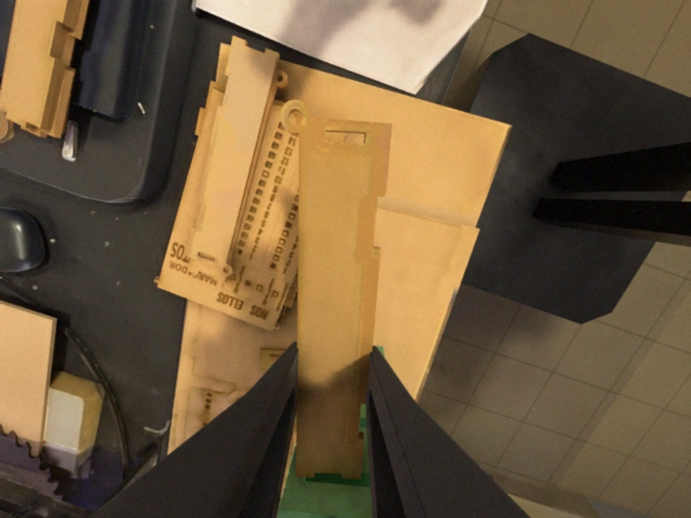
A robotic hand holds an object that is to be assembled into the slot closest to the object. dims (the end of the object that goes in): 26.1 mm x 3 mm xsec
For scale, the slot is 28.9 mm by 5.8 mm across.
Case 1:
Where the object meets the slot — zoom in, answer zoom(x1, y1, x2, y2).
zoom(190, 228, 480, 518)
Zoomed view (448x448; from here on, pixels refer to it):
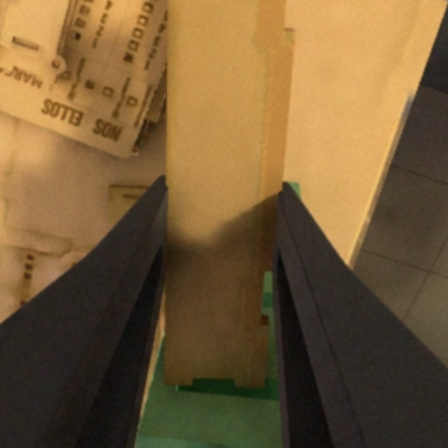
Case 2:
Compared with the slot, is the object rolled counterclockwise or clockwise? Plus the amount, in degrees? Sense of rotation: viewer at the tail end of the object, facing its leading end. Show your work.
Across its leading end, its midline runs from [163, 378] to [264, 382]
Matched to the slot, that would run from [164, 375] to [264, 385]
So it's rolled about 3° counterclockwise
=> counterclockwise, 3 degrees
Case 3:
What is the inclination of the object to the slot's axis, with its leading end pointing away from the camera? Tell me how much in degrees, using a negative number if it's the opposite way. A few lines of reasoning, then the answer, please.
If it were straight, the object would be seen about 38° from end-on
It's seen about 37° from end-on
Its tail end leans 38 - 37 = 1° towards the camera, so its leading end points away from the camera
=> +1
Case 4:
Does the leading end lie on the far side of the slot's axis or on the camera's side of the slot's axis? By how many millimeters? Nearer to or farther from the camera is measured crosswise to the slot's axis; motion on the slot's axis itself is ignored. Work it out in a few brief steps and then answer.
Leading end at [214, 380], slot at [231, 384]
Gap along the axis ≈ 1.5 mm
Pushed straight in, it lands at [213, 384]
Its miss has a component of 1.5 px towards the camera
Scale that way ≈ 3.86 px/mm
Offset = 1.5 / 3.86 = 0.4 mm
=> camera's side, 0.4 mm
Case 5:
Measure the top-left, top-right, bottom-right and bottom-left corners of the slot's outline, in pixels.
[178, 368], [285, 379], [287, 401], [174, 390]
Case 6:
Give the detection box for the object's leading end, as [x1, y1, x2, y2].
[164, 373, 264, 388]
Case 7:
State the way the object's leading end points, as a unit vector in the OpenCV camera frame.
[-0.05, 0.97, 0.25]
